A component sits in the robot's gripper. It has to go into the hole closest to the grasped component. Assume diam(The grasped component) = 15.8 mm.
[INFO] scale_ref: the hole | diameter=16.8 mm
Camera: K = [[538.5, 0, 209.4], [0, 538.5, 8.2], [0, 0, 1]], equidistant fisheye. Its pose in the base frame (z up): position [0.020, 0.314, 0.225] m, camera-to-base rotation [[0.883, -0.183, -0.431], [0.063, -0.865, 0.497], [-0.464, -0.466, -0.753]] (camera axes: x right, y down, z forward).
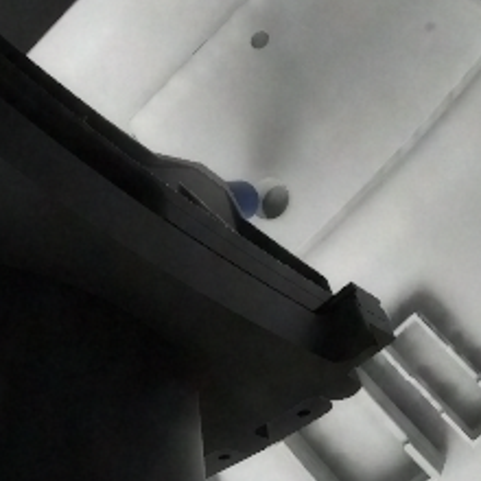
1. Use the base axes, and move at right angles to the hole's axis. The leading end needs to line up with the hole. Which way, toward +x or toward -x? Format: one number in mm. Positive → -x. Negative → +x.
-3.7
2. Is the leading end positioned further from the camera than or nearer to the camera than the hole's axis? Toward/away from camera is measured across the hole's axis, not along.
further
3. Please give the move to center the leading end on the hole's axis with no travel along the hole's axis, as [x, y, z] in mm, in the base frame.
[3.7, 4.0, 0.0]
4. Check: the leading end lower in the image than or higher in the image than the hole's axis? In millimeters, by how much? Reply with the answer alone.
5.1 mm lower
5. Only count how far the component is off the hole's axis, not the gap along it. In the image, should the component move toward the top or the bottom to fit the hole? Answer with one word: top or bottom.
top
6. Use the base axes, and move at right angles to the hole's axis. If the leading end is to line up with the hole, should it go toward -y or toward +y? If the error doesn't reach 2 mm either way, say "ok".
+y
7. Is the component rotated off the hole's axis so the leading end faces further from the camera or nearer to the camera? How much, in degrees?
Unclear from this view: probably between 16 degrees nearer and 17 degrees further. I'd look again from closer, or from another side.
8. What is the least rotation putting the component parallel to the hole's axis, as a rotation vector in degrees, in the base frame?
[-14, -1, 0]
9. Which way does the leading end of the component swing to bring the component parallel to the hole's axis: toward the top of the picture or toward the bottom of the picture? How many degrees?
Hard to tell from this view: somewhere between 17 degrees up and 16 degrees down. A closer look or another angle would help.
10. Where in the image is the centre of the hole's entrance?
(269, 198)
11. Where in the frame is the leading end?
(239, 200)
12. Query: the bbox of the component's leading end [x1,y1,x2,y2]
[220, 180, 259, 221]
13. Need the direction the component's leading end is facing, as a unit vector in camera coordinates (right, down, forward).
[0.44, 0.26, 0.86]
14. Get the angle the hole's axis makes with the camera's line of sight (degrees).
24
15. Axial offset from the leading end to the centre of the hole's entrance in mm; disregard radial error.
19.7 mm
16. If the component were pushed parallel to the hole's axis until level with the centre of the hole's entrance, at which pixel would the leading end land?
(260, 208)
